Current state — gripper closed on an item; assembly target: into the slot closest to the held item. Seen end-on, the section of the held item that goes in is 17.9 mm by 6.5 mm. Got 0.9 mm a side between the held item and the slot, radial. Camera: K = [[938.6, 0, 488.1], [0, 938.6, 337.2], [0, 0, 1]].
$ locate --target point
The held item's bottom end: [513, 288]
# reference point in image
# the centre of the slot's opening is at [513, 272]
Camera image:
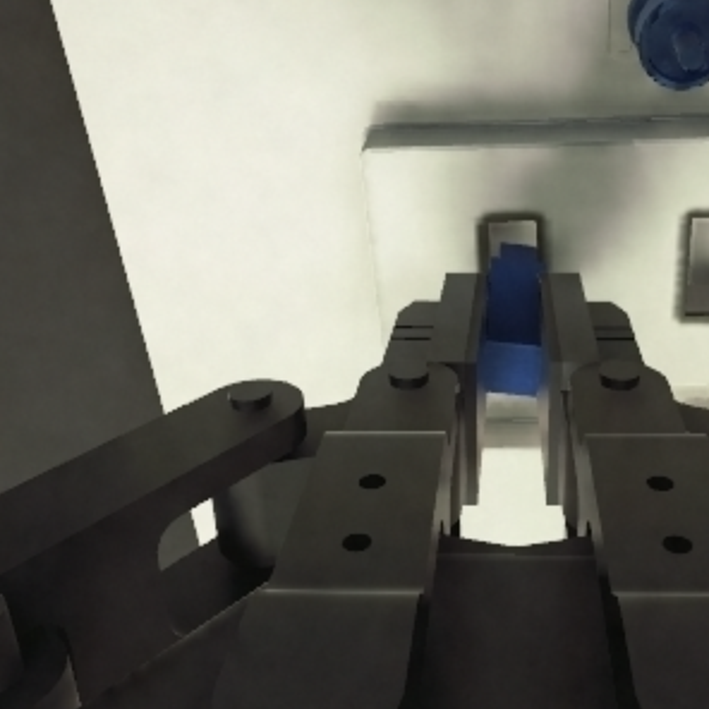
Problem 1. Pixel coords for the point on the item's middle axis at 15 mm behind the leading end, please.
[513, 332]
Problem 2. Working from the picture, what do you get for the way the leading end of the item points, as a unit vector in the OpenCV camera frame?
[0.03, -0.53, 0.85]
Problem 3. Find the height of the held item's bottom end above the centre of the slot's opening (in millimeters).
3
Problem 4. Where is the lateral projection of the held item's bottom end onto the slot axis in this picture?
[513, 280]
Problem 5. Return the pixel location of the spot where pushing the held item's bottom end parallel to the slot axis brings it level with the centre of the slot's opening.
[513, 279]
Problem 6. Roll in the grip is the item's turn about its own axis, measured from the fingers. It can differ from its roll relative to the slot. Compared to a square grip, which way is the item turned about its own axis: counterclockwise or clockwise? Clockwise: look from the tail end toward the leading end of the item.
Clockwise
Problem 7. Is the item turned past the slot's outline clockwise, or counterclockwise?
clockwise
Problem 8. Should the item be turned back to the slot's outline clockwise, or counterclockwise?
counterclockwise
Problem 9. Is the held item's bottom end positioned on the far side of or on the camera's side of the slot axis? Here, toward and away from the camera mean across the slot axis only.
Far side
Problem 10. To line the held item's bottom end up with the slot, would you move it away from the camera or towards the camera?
Towards
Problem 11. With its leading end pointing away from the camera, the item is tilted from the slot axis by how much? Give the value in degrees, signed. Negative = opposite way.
0.7
